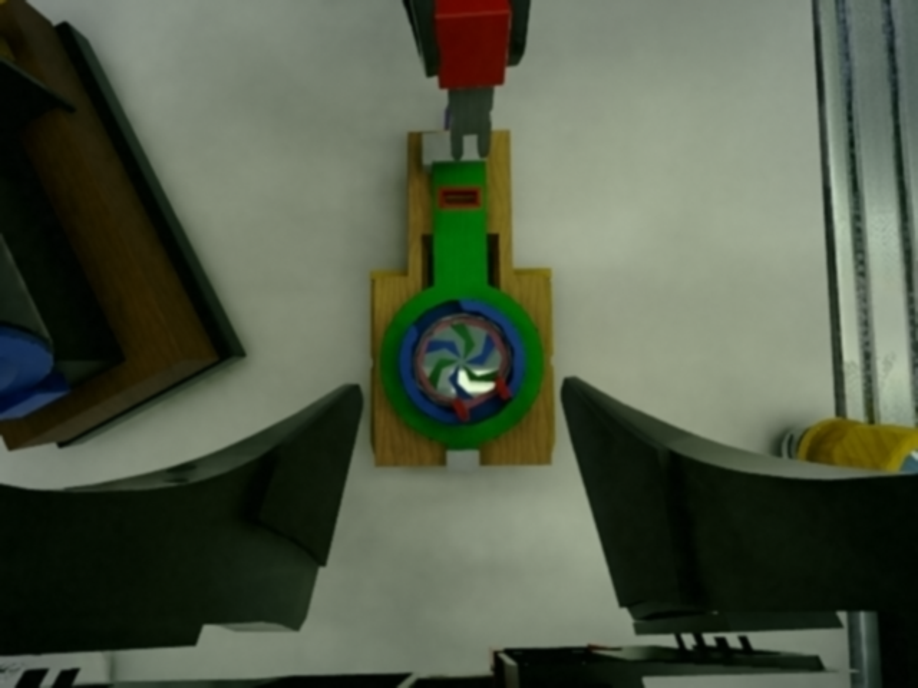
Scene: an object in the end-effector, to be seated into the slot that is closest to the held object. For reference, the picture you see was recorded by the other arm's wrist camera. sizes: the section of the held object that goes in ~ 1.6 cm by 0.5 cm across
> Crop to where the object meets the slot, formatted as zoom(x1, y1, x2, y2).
zoom(330, 0, 650, 320)
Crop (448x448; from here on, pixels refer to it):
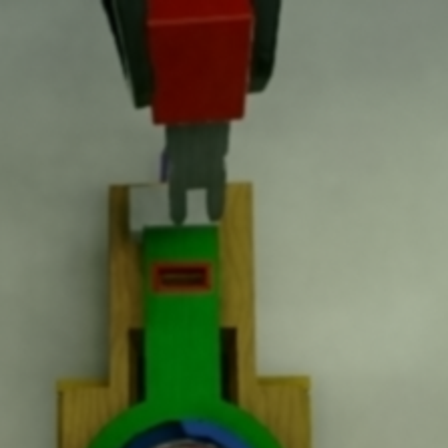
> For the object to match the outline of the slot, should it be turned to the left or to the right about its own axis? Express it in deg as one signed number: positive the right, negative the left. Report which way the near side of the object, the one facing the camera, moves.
-3
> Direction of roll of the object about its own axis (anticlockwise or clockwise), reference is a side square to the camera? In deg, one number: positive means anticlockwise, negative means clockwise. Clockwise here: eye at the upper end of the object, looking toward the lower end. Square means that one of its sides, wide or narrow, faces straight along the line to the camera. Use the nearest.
5
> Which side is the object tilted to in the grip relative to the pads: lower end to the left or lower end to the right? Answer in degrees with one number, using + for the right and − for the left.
0
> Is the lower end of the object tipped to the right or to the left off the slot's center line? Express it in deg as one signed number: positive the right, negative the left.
1
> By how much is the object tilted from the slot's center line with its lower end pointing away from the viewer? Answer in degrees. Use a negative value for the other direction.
-17
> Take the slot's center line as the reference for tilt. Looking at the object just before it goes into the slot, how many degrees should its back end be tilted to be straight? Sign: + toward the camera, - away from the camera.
+17°
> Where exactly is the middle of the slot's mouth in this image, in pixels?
(181,277)
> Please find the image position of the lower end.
(196,220)
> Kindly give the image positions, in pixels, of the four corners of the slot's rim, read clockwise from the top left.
(158,269), (204,268), (205,285), (158,286)
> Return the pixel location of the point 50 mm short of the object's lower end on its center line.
(197,16)
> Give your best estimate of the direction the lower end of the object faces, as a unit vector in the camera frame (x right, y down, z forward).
[0.02, 0.34, 0.94]
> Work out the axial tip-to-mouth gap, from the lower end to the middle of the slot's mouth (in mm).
37.2 mm
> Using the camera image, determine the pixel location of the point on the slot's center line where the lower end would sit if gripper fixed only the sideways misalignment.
(180,219)
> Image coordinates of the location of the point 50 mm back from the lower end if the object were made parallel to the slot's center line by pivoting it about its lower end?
(201,75)
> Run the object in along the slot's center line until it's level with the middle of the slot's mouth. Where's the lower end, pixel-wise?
(194,278)
